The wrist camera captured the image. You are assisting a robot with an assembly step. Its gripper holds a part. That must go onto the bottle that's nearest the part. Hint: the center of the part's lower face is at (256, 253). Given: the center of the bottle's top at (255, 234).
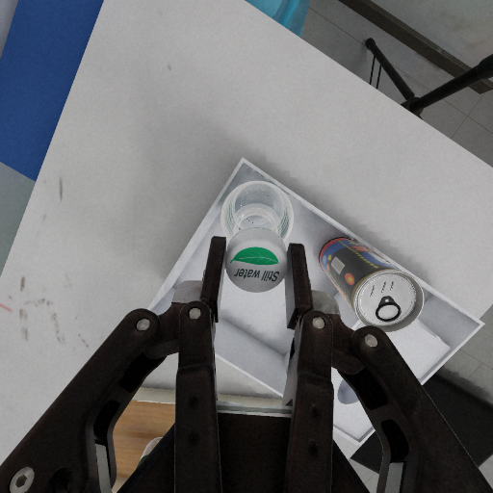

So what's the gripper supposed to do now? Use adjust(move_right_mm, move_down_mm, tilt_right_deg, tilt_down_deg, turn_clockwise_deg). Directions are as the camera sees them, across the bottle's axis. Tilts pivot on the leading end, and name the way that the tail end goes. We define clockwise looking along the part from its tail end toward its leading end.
adjust(-0.7, -9.6, -1, -11, 0)
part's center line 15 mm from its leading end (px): (256, 266)
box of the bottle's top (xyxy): [232, 211, 277, 256]
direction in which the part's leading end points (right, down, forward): [0.03, -0.42, 0.91]
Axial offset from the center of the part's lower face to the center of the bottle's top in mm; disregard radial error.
Unclear from nearly end-on: about 2 to 18 mm. A side view would help.
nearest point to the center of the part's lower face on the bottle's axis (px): (255, 236)
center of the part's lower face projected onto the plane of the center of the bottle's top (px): (256, 250)
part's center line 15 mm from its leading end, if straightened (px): (255, 261)
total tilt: 11 deg
